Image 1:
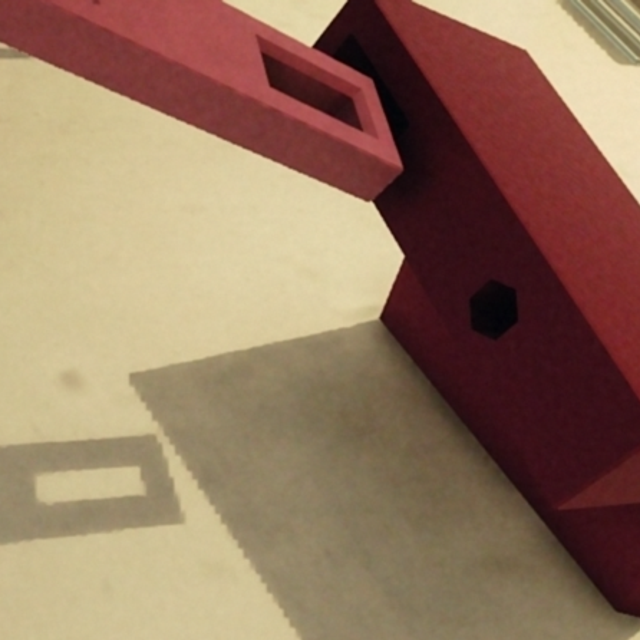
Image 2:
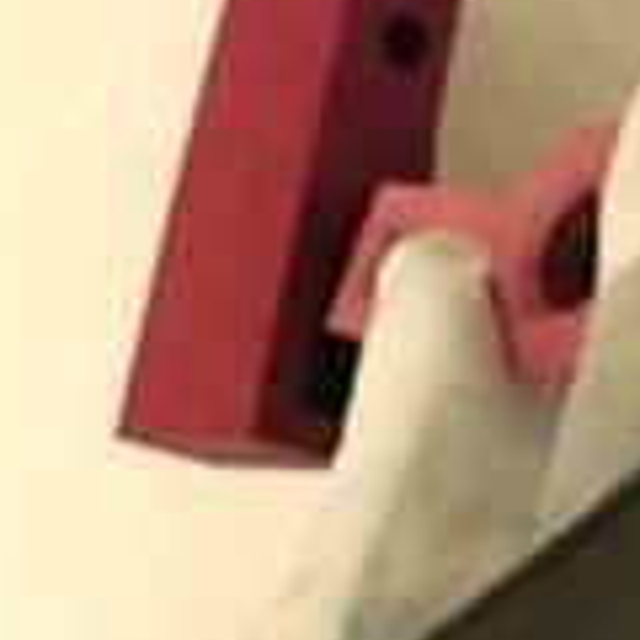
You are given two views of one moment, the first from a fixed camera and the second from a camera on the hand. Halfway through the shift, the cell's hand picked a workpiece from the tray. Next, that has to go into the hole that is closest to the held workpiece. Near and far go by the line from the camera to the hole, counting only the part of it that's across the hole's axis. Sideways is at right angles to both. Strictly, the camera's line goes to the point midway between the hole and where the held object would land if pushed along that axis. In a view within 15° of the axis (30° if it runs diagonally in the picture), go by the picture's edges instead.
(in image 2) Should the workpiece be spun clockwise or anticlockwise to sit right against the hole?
anticlockwise
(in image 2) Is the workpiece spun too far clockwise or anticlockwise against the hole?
clockwise
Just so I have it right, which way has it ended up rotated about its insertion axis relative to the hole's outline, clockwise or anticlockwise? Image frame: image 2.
Clockwise
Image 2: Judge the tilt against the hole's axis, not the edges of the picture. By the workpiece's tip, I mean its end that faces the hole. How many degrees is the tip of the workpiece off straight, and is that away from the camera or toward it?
7°, away from the camera
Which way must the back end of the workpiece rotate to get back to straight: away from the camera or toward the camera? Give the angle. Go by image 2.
Away from the camera, 7°
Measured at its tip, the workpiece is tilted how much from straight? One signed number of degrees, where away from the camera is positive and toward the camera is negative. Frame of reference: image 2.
+7°
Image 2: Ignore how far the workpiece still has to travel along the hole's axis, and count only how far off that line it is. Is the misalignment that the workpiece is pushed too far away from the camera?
Yes
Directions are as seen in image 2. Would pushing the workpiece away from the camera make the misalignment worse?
Yes
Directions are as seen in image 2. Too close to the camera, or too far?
Too far.
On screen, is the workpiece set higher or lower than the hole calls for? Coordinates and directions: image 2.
higher
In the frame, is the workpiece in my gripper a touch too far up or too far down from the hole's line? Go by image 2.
up
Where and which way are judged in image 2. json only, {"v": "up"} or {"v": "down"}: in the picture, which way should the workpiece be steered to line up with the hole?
{"v": "down"}
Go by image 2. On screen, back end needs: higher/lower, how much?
Higher, 11°
